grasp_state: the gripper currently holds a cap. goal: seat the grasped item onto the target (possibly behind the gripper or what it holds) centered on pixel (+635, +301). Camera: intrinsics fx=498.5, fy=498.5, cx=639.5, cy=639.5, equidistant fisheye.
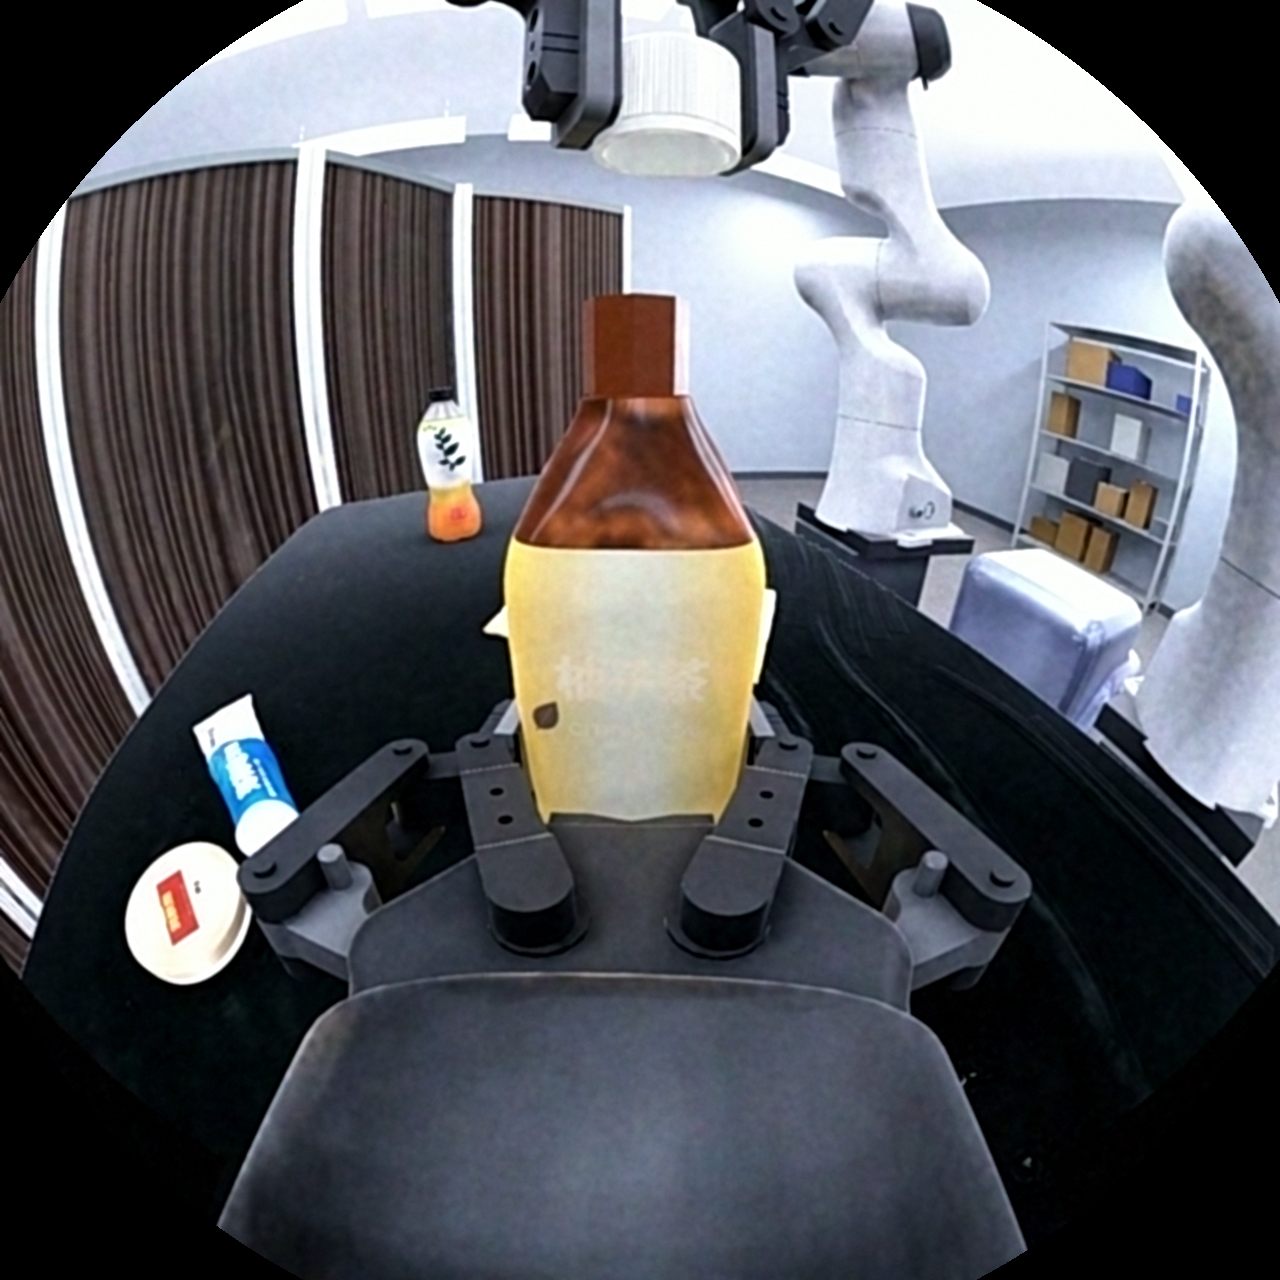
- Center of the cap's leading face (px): (666, 156)
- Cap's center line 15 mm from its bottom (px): (667, 100)
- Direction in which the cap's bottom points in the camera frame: [-0.02, 0.84, 0.54]
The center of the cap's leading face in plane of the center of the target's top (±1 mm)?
No
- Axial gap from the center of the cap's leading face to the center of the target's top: 31.6 mm
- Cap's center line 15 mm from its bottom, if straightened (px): (665, 101)
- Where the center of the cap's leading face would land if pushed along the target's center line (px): (666, 292)
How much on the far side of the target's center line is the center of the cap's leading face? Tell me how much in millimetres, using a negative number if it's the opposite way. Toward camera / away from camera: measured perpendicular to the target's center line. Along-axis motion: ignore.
-12.3
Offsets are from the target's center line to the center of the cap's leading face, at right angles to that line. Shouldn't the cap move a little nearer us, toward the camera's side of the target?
No
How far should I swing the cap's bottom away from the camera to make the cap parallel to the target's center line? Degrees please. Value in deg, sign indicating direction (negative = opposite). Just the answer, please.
-2
